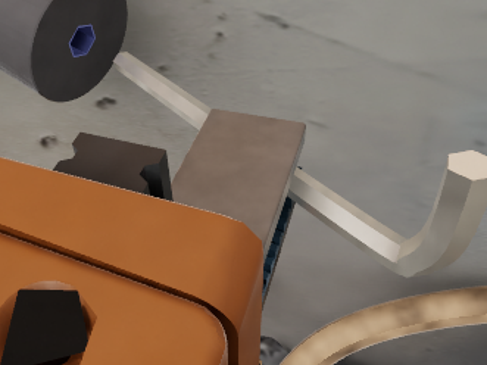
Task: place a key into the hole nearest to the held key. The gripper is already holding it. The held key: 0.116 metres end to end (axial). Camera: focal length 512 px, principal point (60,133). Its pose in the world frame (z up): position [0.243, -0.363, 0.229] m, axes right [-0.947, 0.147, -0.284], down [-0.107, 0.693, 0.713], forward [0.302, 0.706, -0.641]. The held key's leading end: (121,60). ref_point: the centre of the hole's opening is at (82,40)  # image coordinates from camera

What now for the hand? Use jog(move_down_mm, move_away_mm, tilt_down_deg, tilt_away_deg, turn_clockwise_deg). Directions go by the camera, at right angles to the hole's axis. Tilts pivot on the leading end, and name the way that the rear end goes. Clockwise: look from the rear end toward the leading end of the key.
jog(-0.1, -8.5, -5, 14, 0)

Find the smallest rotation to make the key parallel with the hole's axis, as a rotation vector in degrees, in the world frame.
[-4, -14, -6]

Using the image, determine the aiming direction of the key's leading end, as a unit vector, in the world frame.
[0.71, 0.12, -0.69]

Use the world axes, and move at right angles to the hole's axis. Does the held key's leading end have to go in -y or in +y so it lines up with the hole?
-y

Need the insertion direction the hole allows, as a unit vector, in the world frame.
[0.86, 0.00, -0.51]
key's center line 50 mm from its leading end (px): (216,125)
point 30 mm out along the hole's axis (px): (146,72)
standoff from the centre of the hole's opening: 13.2 mm
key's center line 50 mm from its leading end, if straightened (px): (243,120)
